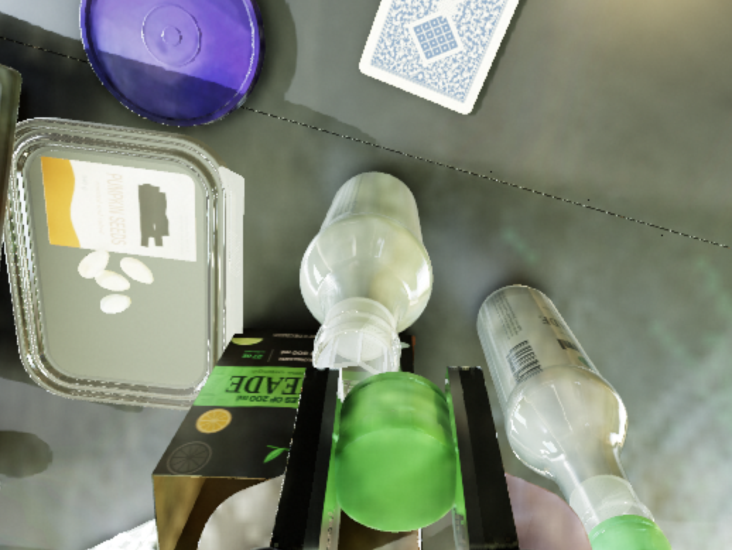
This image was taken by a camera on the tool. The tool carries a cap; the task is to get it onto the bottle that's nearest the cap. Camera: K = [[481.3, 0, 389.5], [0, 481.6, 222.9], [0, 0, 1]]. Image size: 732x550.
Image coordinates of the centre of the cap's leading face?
(395, 419)
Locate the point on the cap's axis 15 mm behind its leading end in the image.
(396, 473)
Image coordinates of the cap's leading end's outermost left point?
(338, 415)
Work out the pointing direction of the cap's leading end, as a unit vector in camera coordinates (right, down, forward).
[0.01, -0.31, 0.95]
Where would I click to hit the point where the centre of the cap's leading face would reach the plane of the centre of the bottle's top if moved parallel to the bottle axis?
(395, 383)
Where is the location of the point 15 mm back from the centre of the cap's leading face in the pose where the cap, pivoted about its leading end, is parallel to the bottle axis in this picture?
(396, 473)
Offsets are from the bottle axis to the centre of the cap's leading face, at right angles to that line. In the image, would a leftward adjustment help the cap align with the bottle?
Yes
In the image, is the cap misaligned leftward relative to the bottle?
No
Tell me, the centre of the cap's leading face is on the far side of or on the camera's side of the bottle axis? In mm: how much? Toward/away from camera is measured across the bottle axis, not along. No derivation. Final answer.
Camera's side, 4 mm
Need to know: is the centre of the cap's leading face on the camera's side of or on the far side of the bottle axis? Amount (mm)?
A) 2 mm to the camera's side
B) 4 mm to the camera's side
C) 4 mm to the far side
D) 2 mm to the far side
B
